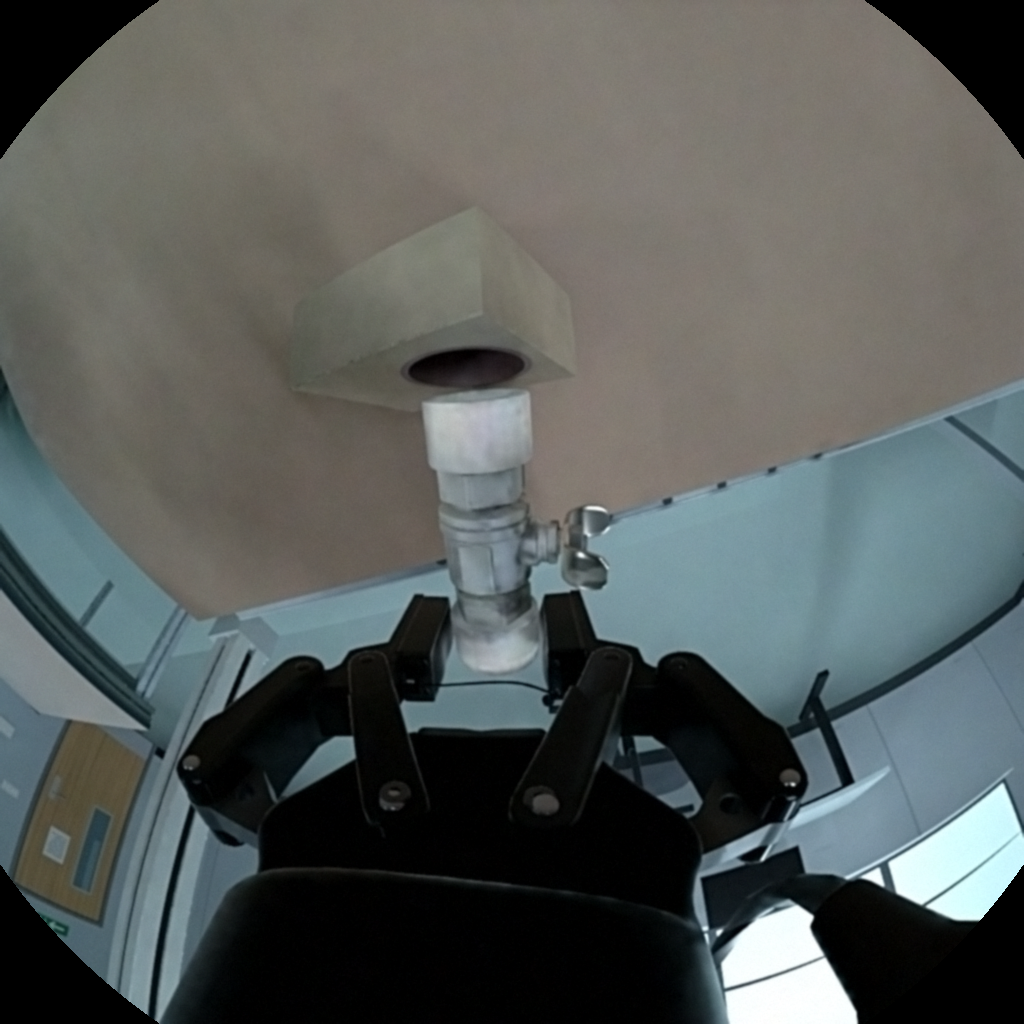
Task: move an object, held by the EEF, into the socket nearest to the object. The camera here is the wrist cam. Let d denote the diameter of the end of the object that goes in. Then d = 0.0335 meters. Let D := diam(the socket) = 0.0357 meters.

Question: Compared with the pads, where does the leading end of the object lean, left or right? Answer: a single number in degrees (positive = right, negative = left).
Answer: -1
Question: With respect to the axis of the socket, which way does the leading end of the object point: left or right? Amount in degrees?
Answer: 1° left
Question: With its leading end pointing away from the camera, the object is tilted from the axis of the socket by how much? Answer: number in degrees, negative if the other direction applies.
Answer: -22
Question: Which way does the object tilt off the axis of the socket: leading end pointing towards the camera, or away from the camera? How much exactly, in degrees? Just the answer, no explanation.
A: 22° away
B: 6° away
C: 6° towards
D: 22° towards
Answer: D
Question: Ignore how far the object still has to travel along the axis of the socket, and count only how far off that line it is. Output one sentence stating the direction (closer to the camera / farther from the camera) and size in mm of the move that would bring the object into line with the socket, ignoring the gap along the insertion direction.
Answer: Move it 3.7 mm closer to the camera.
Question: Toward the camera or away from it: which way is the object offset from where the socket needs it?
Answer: Away
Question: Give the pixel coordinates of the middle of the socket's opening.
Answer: (466, 369)
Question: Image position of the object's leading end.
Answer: (475, 394)
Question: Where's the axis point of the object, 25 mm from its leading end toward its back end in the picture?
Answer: (481, 470)
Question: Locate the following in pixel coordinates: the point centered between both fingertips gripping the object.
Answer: (497, 612)
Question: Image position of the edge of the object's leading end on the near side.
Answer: (476, 401)
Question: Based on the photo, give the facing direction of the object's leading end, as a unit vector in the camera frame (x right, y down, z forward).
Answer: [-0.06, -0.92, -0.39]
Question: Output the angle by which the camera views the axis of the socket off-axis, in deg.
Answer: 72
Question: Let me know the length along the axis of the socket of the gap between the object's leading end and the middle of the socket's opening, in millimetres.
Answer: 7.2
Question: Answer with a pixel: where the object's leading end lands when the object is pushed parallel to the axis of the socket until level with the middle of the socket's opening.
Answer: (474, 372)
